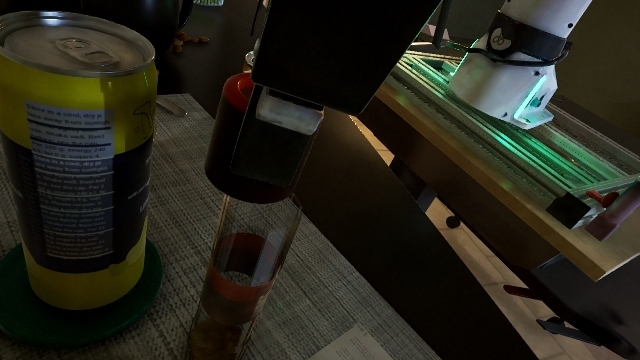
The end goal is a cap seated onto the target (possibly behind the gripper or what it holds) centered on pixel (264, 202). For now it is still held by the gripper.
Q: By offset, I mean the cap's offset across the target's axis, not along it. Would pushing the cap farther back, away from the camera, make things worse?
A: Yes
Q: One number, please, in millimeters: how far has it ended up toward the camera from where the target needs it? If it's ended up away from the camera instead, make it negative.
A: -10 mm
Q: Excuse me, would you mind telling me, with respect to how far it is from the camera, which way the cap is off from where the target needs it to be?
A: Too far from the camera
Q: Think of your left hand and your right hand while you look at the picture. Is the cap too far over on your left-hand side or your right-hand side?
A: It's too far over on the left-hand side.
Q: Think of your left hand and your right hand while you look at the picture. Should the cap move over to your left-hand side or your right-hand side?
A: It should move over to the right-hand side.
